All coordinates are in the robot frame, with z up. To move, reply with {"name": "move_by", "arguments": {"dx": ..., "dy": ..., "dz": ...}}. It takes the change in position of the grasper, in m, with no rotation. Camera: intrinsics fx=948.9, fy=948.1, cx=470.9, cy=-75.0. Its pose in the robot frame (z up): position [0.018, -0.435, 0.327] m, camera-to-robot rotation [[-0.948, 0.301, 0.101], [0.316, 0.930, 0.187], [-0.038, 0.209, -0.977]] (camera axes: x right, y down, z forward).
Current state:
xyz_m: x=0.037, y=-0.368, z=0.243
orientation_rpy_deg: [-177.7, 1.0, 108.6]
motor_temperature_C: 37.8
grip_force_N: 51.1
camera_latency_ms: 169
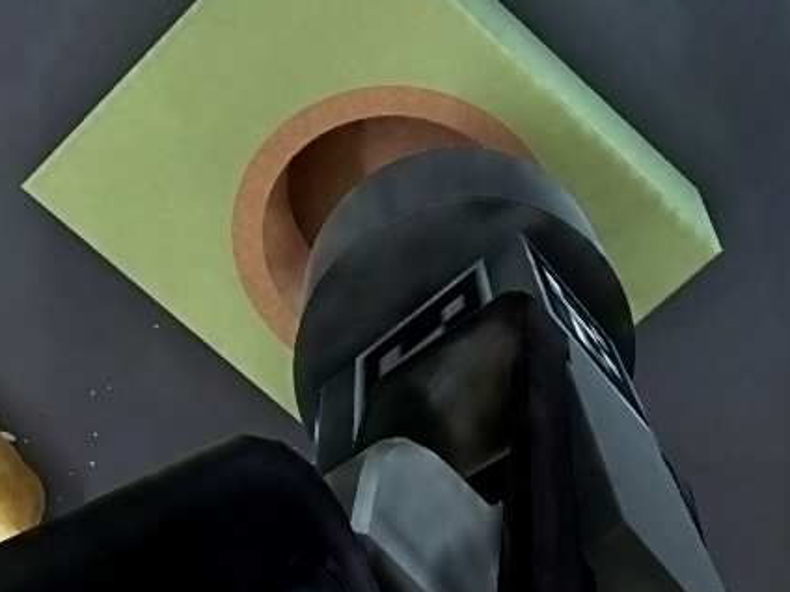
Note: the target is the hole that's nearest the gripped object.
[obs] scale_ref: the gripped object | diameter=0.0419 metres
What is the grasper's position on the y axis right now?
-0.368 m
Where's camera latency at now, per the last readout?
169 ms
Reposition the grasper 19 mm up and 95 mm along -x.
{"name": "move_by", "arguments": {"dx": -0.095, "dy": 0.000, "dz": 0.019}}
